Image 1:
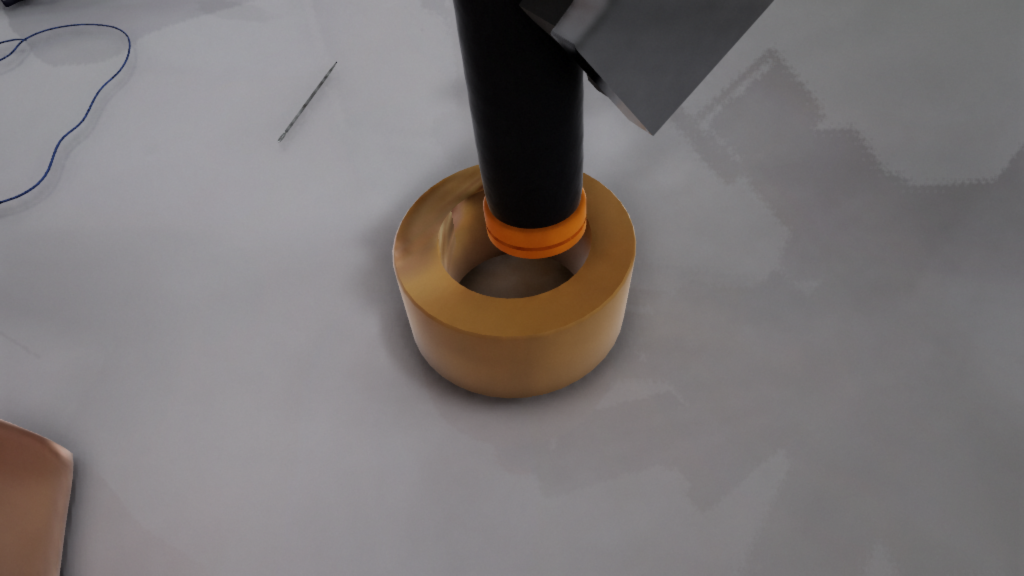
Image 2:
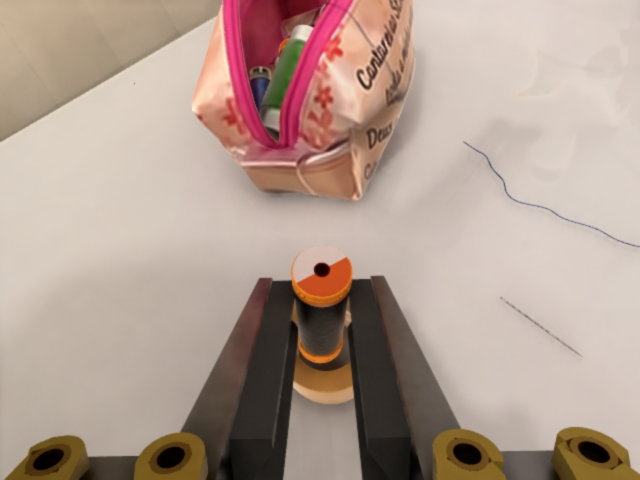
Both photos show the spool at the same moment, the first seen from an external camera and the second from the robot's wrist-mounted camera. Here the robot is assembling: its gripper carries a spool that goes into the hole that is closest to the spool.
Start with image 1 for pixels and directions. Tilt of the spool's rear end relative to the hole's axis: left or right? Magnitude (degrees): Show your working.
Lower end at (536, 225)
30 mm back along its center line: (523, 66)
If it were straight, that would be at (537, 73)
The difference has a component of 14.3 px left
At about 7.16 px/mm, that's 14.3 / 7.16 = 2.0 mm
Its rear end leans asin(2.0 / 30) = 4° that way, so its lower end points right
Answer: 4 deg left
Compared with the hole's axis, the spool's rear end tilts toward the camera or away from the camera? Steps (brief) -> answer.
If it were straight, the spool would be seen about 44° from end-on
It's seen about 48° from end-on
Its rear end leans 48 - 44 = 4° away from the camera, so its lower end points toward the camera
Answer: Away
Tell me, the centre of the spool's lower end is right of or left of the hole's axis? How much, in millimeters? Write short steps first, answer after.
Lower end at (536, 225), hole at (514, 237)
Gap along the axis ≈ 2.7 mm
Pushed straight in, it lands at (536, 236)
Its miss has a component of 21.2 px right
Scale that way ≈ 5.52 px/mm
Offset = 21.2 / 5.52 = 3.8 mm
Answer: 3.8 mm right
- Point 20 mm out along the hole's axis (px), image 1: (512, 148)
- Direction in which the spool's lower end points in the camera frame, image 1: [0.09, 0.67, 0.73]
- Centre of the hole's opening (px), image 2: (325, 335)
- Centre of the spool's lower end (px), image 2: (320, 341)
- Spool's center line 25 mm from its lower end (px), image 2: (320, 316)
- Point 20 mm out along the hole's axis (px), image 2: (321, 317)
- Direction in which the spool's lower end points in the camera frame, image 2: [-0.01, 0.55, 0.84]
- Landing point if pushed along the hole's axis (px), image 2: (320, 343)
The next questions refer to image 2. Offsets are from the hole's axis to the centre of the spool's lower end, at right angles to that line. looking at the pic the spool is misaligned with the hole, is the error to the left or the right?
to the left
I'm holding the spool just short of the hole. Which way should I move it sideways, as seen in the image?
Right.
